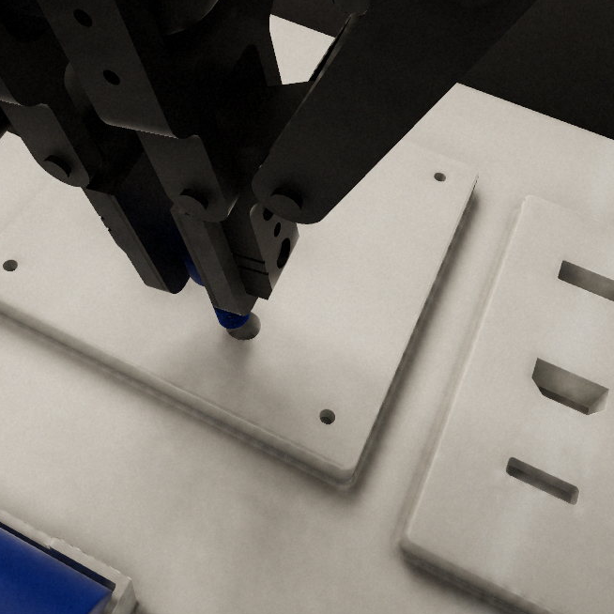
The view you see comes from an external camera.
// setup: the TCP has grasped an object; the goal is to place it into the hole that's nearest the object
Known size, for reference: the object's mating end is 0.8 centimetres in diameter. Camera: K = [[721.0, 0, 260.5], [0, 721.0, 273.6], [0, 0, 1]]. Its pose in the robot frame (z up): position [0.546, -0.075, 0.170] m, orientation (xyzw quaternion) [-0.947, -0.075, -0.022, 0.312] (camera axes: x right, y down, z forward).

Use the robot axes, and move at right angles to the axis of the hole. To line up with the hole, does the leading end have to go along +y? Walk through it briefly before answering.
Move right ≈ 2.5 mm, along [1.00, 0.05, 0.00]
Move farther from the camera ≈ 0.9 mm, along [-0.05, 1.00, 0.00]
y: 2.5 × 0.05 + 0.9 × 1.0 = 1.0 mm
Final answer: Yes
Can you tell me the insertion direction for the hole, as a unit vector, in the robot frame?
[0.00, 0.00, -1.00]
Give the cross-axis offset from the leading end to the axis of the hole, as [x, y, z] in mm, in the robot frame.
[2.5, 1.0, 0.0]
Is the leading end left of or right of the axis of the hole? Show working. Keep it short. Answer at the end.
Leading end at (234, 316), hole at (243, 324)
Gap along the axis ≈ 4.9 mm
Pushed straight in, it lands at (233, 326)
Its miss has a component of 9.9 px left
Scale that way ≈ 3.93 px/mm
Offset = 9.9 / 3.93 = 2.5 mm
Final answer: Left
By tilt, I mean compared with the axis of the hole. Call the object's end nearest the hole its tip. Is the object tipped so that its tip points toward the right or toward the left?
Its tip points toward the right.
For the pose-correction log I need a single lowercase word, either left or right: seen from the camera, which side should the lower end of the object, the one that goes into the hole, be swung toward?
left
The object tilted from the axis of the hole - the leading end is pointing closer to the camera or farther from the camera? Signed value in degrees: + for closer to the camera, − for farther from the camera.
+1
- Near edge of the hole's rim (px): (241, 339)
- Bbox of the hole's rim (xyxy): [225, 310, 260, 339]
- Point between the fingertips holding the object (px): (209, 250)
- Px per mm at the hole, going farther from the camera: 3.3
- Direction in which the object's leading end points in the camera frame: [0.17, 0.61, 0.78]
